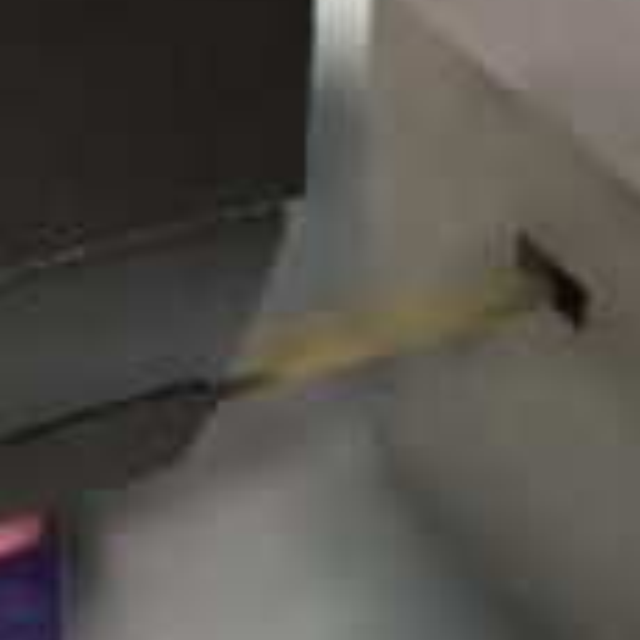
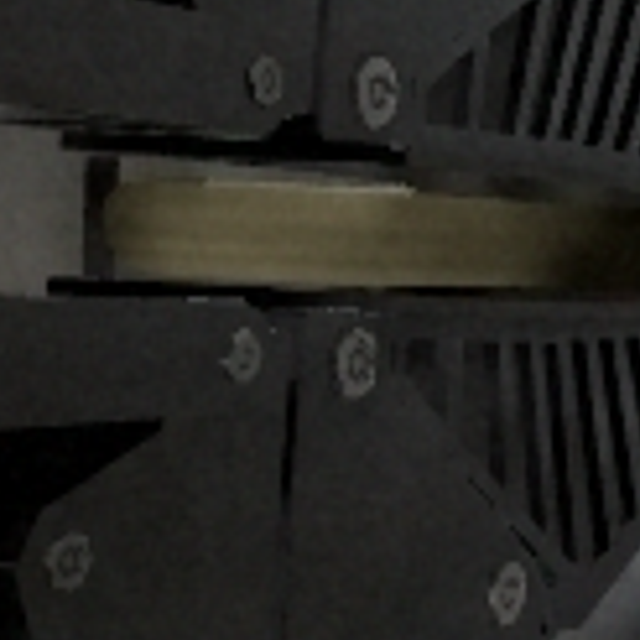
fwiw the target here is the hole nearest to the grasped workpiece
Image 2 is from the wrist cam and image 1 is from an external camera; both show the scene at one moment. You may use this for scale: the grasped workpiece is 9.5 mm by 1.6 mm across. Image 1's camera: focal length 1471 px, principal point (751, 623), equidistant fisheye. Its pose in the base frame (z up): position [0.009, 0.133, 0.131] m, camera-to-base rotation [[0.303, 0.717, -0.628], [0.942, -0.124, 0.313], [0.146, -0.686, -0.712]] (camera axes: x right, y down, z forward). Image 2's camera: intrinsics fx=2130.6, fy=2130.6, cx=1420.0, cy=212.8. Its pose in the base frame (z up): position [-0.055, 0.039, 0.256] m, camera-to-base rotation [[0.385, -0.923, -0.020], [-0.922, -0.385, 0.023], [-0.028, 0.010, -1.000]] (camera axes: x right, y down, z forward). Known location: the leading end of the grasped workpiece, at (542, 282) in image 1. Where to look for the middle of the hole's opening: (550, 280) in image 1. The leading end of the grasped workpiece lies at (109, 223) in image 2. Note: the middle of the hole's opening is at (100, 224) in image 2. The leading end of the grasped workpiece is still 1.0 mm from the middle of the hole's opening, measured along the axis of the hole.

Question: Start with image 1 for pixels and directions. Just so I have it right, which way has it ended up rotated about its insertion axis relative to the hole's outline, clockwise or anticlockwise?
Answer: Anticlockwise
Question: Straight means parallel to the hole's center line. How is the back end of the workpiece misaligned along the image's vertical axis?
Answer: Tilted up
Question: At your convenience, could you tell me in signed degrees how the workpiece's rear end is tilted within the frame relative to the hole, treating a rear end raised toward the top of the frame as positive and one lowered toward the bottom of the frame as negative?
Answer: +2.0°
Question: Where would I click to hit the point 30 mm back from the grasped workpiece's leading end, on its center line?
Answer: (259, 359)
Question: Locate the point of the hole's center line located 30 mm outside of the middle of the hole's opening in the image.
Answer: (269, 369)
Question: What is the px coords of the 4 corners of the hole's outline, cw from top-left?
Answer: (518, 228), (588, 291), (584, 335), (515, 270)
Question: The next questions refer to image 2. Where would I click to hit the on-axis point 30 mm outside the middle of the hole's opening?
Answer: (401, 238)
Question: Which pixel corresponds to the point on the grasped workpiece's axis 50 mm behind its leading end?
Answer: (604, 249)
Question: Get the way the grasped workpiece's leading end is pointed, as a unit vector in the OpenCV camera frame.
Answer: [-1.00, -0.05, 0.07]
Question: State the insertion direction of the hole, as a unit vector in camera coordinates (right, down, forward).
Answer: [-1.00, -0.04, 0.03]
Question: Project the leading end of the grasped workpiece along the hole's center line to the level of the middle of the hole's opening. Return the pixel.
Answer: (99, 223)
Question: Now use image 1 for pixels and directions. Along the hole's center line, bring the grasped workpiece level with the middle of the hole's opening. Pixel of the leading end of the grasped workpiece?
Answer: (551, 280)
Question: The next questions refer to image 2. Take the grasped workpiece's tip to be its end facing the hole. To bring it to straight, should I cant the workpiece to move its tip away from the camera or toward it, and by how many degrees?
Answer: Tip toward the camera, 2.4°
